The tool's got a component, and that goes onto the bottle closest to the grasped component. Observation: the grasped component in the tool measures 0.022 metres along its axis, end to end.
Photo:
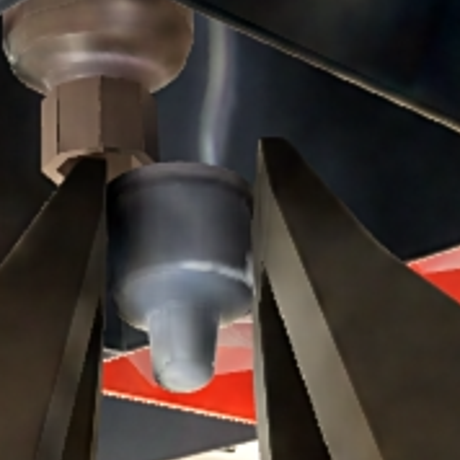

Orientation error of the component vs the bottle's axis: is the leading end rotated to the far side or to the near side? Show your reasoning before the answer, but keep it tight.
Leading end at (177, 199)
20 mm back along its center line: (182, 366)
If it were straight, that would be at (185, 376)
The difference has a component of 7.4 px to the near side
At about 2.57 px/mm, that's 7.4 / 2.57 = 2.9 mm
Its tail end leans asin(2.9 / 20) = 8° that way, so its leading end points to the far side
Answer: Far side
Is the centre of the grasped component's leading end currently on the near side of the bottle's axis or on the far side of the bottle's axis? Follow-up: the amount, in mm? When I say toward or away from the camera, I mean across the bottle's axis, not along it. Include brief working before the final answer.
Leading end at (177, 199), bottle at (101, 169)
Gap along the axis ≈ 3.2 mm
Pushed straight on, it lands at (175, 171)
Its miss has a component of 5.1 px to the far side
Scale that way ≈ 3.53 px/mm
Offset = 5.1 / 3.53 = 1.4 mm
Answer: Far side, 1.4 mm
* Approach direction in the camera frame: [-0.03, -0.93, 0.37]
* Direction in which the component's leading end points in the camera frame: [-0.01, -0.86, 0.50]
